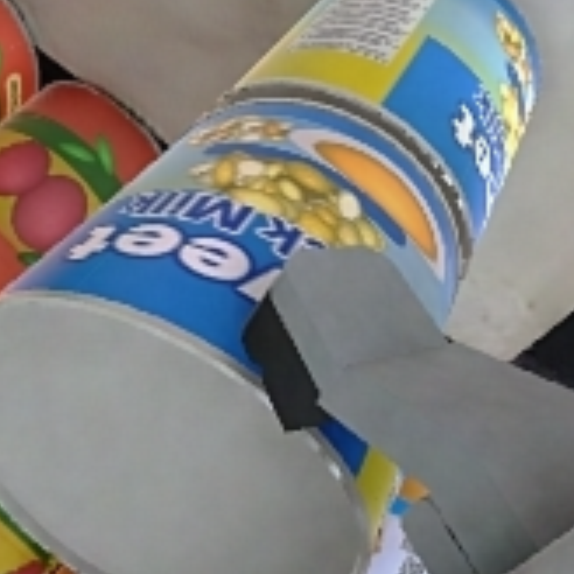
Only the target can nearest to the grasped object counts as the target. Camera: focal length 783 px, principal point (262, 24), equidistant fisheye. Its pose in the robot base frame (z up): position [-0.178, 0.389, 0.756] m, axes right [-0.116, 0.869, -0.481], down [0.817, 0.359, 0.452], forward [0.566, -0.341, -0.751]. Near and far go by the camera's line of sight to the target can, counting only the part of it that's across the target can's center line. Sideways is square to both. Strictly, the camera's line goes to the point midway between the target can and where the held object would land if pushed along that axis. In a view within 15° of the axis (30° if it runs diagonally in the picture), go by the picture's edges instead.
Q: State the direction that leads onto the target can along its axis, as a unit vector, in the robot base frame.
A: [0.00, 0.00, -1.00]

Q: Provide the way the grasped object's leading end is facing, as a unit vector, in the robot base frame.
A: [0.25, -0.09, -0.96]

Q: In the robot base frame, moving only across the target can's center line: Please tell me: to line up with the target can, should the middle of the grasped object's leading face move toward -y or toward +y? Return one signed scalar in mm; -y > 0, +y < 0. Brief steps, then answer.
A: Move to the right ≈ -0.1 mm, along [0.23, 0.97, 0.00]
Move further from the camera ≈ 0.1 mm, along [0.97, -0.23, 0.00]
y: -0.1 × 0.97 + 0.1 × -0.23 = -0.1 mm
So: 0.1

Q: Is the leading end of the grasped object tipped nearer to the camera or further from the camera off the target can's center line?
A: further

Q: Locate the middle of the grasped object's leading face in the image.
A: (298, 249)

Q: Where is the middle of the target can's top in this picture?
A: (320, 217)

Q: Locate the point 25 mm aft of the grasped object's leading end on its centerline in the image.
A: (258, 310)

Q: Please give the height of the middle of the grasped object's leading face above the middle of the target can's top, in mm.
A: 11.9 mm

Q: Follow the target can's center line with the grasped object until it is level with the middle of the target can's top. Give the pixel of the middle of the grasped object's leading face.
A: (321, 217)

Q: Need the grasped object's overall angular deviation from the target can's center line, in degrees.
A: 15 deg
